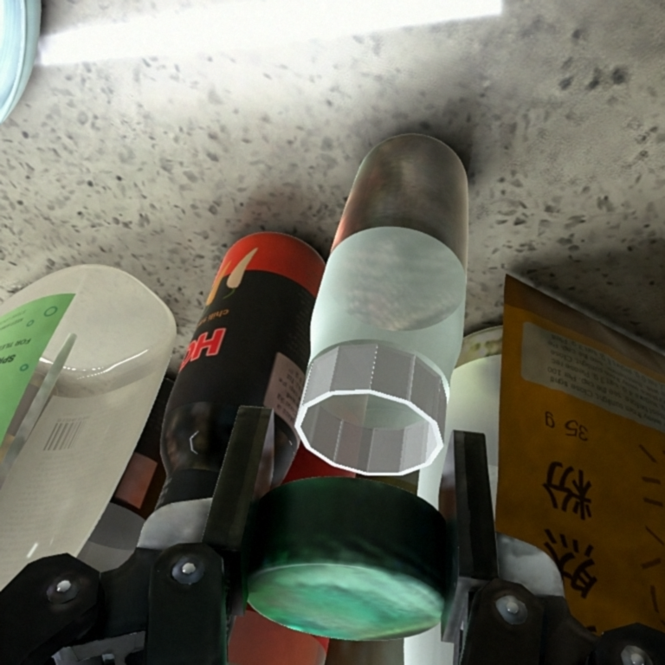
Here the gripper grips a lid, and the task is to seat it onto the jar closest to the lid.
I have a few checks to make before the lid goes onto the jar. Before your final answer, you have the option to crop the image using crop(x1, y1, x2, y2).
crop(200, 310, 550, 660)
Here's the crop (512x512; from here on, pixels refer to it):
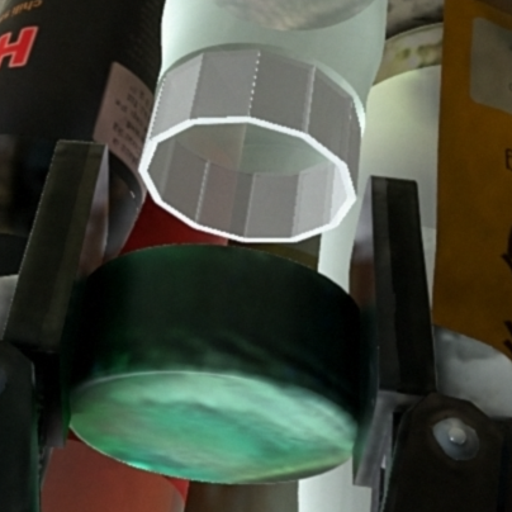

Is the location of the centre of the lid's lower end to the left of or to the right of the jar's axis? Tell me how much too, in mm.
Left, 0.6 mm

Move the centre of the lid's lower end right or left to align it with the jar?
Right

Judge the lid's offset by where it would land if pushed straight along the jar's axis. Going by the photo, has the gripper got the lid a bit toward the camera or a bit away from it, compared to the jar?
A bit toward the camera, 4.3 mm.

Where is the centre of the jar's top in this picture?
(246, 183)

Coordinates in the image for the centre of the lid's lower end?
(220, 314)

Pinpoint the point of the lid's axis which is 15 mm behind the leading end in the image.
(211, 417)

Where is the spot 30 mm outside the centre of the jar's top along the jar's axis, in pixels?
(218, 353)

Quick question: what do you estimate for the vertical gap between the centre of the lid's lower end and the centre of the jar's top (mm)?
26.1 mm

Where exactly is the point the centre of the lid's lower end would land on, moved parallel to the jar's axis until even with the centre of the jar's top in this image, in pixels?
(244, 168)

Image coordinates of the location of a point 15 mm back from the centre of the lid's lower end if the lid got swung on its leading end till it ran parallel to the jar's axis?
(203, 415)
